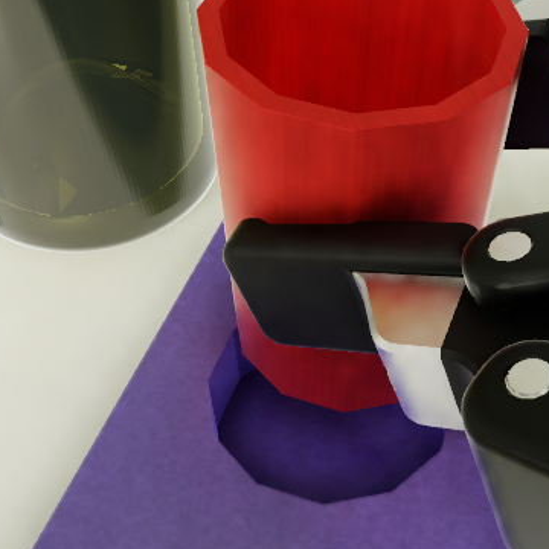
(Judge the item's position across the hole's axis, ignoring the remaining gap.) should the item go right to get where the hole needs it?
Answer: no
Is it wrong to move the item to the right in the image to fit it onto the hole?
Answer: Yes
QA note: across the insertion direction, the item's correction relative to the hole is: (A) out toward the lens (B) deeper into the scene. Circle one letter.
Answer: A
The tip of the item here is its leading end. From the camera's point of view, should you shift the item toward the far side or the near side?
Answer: The near side
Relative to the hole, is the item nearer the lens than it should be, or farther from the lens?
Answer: Farther
